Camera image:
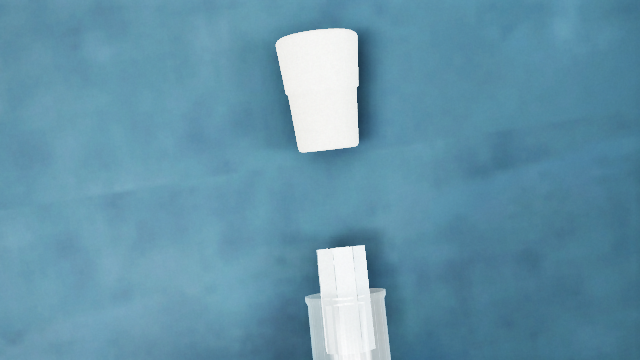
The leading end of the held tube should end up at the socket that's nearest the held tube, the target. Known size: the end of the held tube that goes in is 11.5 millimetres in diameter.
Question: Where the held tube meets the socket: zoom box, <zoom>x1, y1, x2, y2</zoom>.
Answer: <zoom>200, 90, 470, 360</zoom>
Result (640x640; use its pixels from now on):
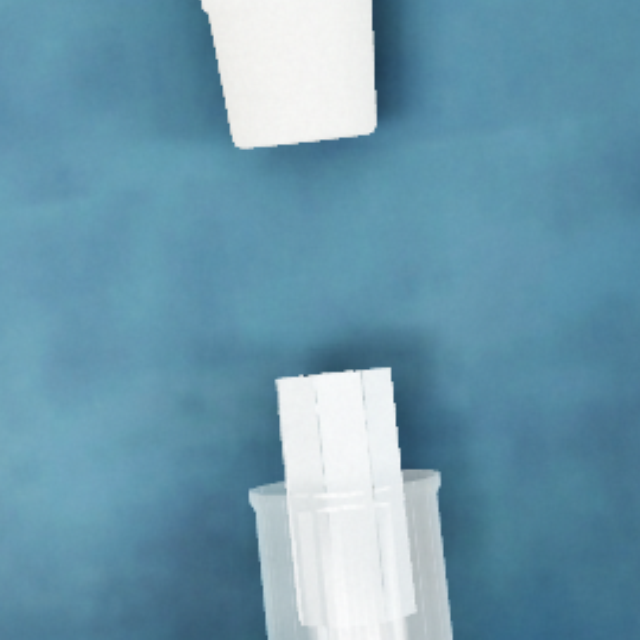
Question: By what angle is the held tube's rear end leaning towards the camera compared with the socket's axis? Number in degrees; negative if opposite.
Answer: 9.9
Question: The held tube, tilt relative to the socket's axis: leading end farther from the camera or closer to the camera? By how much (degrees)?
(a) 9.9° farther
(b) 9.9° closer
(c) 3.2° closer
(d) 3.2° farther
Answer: a
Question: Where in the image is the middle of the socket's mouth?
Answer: (305,140)
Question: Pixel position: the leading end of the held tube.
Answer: (332,373)
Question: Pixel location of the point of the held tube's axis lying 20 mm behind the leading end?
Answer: (352,570)
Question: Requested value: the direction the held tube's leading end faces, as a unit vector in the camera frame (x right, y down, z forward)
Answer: [-0.10, -0.99, 0.11]
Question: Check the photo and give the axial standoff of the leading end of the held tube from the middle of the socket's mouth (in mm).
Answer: 24 mm
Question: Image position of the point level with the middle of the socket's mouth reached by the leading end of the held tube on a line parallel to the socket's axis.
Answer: (305,140)
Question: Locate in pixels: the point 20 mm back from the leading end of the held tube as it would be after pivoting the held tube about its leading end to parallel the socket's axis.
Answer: (353,562)
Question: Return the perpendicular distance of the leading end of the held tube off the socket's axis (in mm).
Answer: 0 mm
